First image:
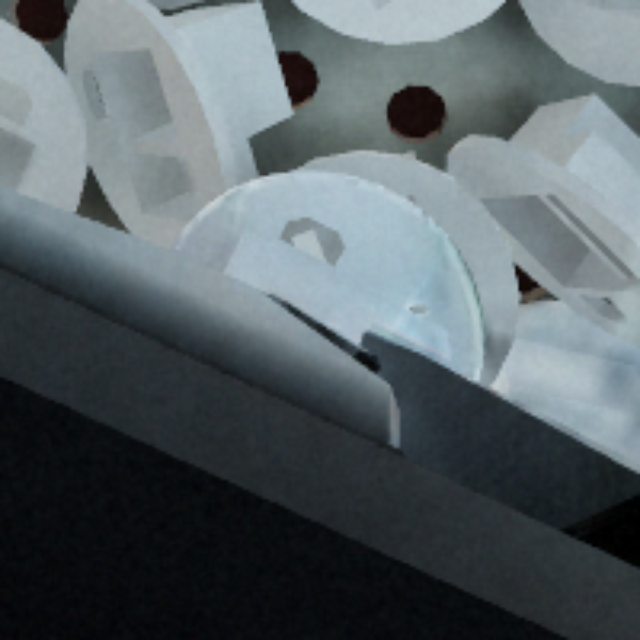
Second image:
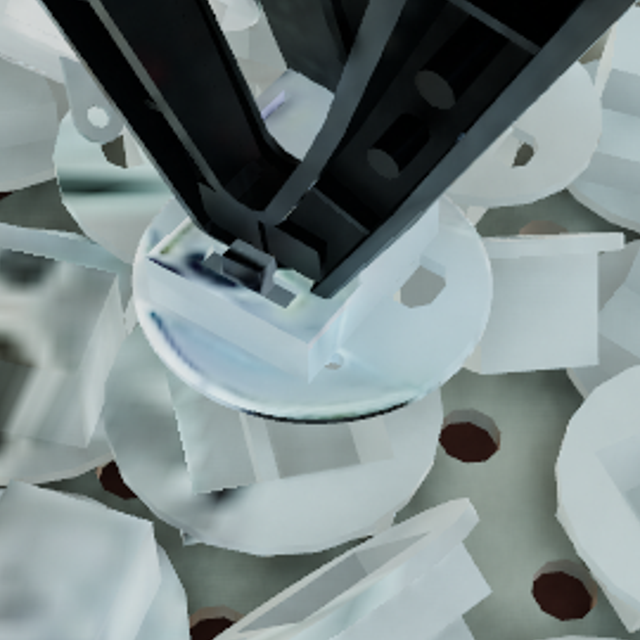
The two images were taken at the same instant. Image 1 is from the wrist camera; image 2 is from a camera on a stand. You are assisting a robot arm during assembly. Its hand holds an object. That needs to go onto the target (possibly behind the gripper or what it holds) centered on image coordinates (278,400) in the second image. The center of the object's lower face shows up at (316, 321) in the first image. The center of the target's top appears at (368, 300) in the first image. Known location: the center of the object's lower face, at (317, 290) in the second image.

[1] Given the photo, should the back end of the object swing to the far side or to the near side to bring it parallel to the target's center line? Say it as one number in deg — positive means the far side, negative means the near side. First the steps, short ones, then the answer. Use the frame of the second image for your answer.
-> If it were straight, the object would be seen about 38° from end-on
It's seen about 40° from end-on
Its back end leans 40 - 38 = 2° to the far side, so its leading end points to the near side
=> -2

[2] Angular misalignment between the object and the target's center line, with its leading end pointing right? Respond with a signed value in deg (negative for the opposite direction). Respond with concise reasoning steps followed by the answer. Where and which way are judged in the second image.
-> Leading end at (317, 290)
20 mm back along its center line: (316, 140)
If it were straight, that would be at (332, 146)
The difference has a component of 16.1 px left
At about 12.04 px/mm, that's 16.1 / 12.04 = 1.3 mm
Its back end leans asin(1.3 / 20) = 4° that way, so its leading end points right
=> 4

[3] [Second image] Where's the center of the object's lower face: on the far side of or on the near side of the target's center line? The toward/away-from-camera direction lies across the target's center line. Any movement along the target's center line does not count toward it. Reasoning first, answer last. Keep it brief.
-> The second image: leading end at (317, 290), target at (278, 400)
The first image: leading end at (316, 321), target at (368, 300)
Let g be the gap along the axis, d the offset away from the second image's camera, and s the offset to the right in the second image
s ≈ 2.8 mm
In the second image it looks 10.8 mm out along the axis: 0.55 g + 0.83 d - 0.01 s = 10.8
In the first image it looks -5.2 mm across the axis (right is positive): -1.0 d - 0.08 s = -5.2
Solving: g = 12.2 mm, d = 5.0 mm
=> far side
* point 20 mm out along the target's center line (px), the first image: (367, 381)
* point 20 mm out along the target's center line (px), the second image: (287, 277)
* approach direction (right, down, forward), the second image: [-0.24, 0.55, 0.80]
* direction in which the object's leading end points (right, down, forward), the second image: [-0.17, 0.58, 0.80]
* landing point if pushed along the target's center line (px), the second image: (309, 362)
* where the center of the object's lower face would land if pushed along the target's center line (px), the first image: (321, 277)

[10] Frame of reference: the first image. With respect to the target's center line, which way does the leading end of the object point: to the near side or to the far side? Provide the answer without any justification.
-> near side

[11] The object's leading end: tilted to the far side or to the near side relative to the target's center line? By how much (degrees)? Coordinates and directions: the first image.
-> near side, 4°
